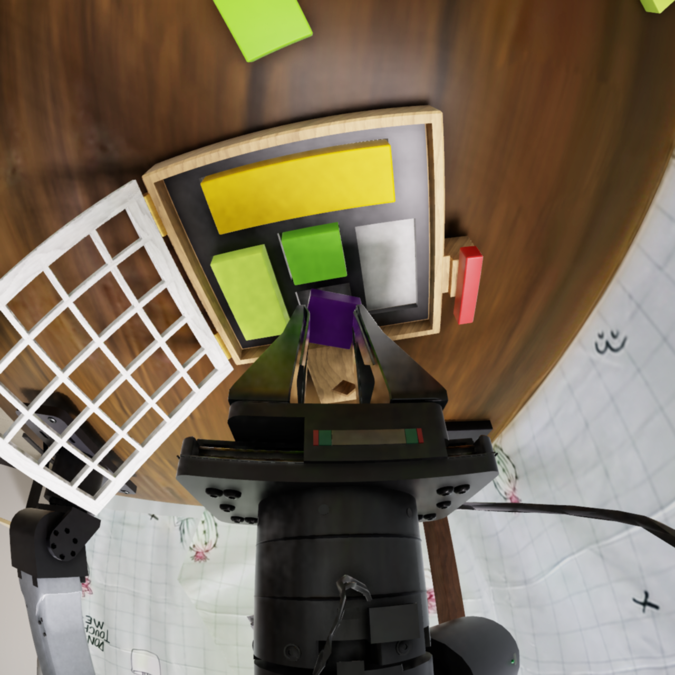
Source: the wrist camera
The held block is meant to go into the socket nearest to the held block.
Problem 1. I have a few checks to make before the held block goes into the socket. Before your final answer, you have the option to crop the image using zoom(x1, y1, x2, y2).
zoom(280, 260, 390, 370)
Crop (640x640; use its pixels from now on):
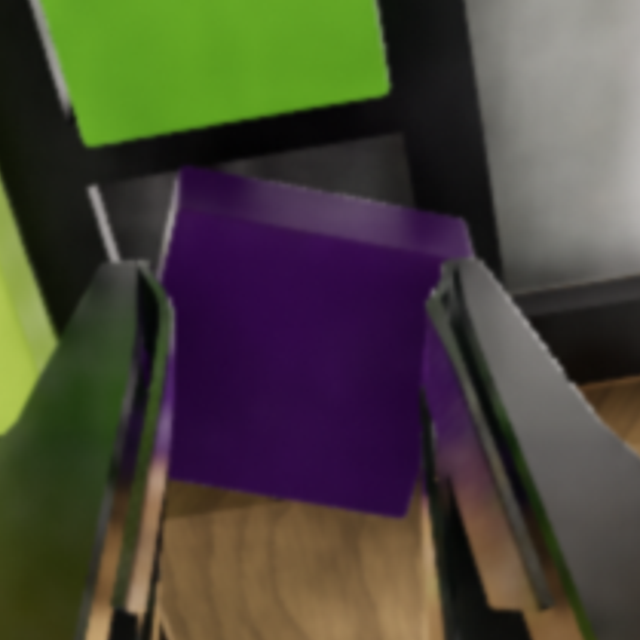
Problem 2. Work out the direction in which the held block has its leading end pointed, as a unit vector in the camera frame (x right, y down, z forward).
[-0.04, -0.51, 0.86]
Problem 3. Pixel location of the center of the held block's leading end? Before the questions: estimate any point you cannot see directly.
(293, 318)
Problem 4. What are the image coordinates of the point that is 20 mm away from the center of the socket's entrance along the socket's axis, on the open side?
(282, 423)
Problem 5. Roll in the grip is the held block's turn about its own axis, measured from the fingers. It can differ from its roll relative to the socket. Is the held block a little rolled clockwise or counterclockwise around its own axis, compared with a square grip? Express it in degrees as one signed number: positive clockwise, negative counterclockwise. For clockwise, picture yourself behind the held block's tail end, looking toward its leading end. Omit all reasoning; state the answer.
10
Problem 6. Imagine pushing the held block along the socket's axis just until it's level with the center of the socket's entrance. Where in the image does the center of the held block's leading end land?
(290, 278)
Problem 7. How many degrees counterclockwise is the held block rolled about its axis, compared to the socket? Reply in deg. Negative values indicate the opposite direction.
-23
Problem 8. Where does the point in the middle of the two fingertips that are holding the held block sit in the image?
(299, 331)
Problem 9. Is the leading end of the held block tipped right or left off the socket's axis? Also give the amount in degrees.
1° right
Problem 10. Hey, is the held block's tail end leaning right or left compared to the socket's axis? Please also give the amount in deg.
1° left
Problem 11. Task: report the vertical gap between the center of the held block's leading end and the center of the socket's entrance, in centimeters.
0.58
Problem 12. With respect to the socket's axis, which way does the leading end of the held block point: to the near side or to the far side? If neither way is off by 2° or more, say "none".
Far side
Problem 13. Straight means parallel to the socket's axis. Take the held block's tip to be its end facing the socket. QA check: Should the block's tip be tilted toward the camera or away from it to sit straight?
The tip should be tilted 15° toward the camera.
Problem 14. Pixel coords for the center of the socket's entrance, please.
(272, 277)
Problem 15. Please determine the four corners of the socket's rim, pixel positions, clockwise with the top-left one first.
(86, 186), (403, 131), (443, 361), (156, 408)
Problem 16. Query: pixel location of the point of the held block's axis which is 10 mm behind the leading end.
(296, 367)
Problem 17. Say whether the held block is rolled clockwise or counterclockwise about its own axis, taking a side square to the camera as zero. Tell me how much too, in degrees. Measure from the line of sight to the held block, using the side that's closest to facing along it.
15° clockwise
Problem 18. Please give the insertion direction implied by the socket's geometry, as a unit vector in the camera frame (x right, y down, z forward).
[-0.07, -0.72, 0.69]
